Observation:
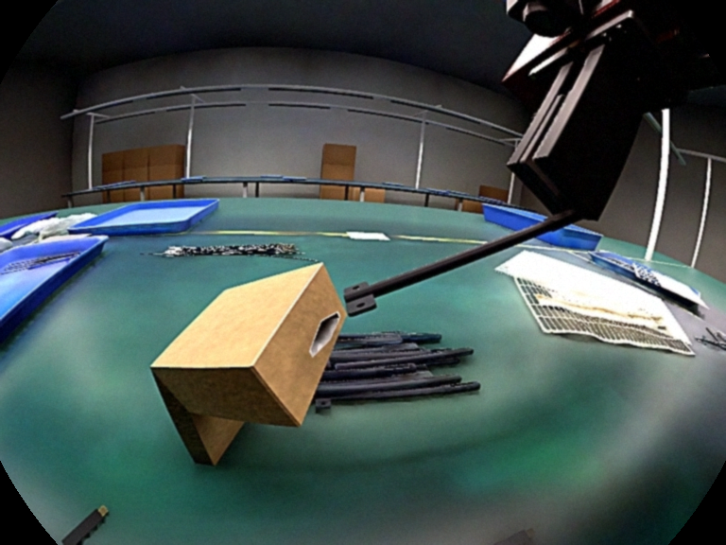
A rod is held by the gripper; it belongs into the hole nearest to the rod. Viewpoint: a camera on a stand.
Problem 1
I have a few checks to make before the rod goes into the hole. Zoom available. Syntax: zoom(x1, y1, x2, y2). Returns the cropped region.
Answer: zoom(296, 115, 726, 545)
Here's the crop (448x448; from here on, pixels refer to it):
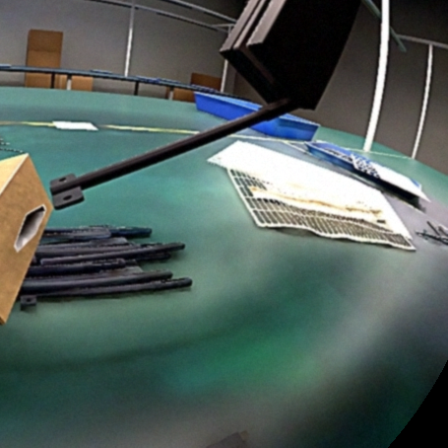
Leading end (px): (51, 193)
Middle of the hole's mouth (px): (31, 224)
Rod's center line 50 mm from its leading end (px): (219, 132)
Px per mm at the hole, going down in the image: 3.6
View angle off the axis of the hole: 61 degrees
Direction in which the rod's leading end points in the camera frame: [-0.94, 0.33, -0.02]
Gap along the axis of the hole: 9.2 mm
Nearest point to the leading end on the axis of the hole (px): (61, 219)
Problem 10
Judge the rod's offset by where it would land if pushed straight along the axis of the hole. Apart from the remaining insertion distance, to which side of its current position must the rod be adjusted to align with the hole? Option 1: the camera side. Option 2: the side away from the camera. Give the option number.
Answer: 2
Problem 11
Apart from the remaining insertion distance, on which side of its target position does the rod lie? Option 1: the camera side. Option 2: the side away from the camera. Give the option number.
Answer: 1
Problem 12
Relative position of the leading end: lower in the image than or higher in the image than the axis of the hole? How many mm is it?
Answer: Higher, 7.1 mm
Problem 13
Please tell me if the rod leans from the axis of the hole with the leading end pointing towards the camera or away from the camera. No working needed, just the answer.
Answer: Towards
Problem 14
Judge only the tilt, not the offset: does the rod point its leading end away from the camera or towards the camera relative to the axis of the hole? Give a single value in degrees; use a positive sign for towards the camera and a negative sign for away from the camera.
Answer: 19
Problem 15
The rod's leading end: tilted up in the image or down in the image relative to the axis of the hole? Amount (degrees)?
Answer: Down, 9 degrees
